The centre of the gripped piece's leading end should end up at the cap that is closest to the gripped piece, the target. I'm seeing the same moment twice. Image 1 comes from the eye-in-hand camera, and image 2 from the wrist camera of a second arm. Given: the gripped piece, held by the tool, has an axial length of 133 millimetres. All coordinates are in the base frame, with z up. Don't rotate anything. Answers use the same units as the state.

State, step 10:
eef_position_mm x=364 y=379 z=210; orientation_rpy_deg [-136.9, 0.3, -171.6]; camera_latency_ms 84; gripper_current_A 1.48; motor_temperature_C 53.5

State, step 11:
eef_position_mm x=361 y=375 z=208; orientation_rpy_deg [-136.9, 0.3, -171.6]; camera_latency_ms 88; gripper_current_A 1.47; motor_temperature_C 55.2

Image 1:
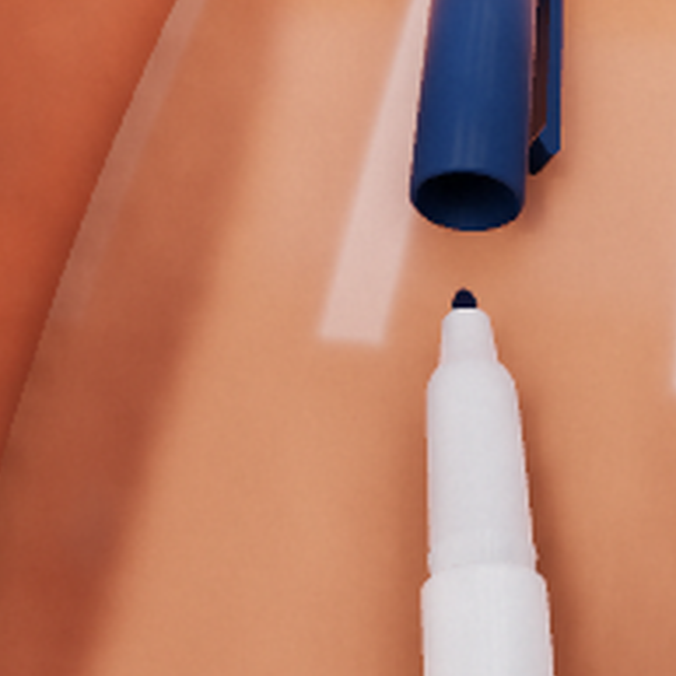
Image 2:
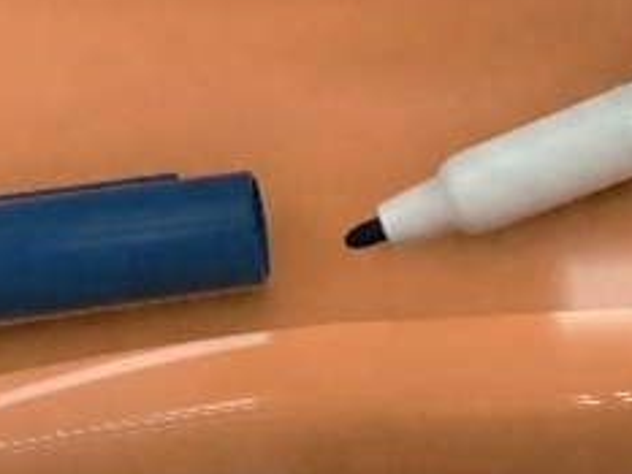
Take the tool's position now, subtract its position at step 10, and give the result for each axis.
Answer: x=-3 y=-4 z=-2

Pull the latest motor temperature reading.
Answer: 55.2 C

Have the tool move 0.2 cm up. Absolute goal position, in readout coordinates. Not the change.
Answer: x=361 y=375 z=210
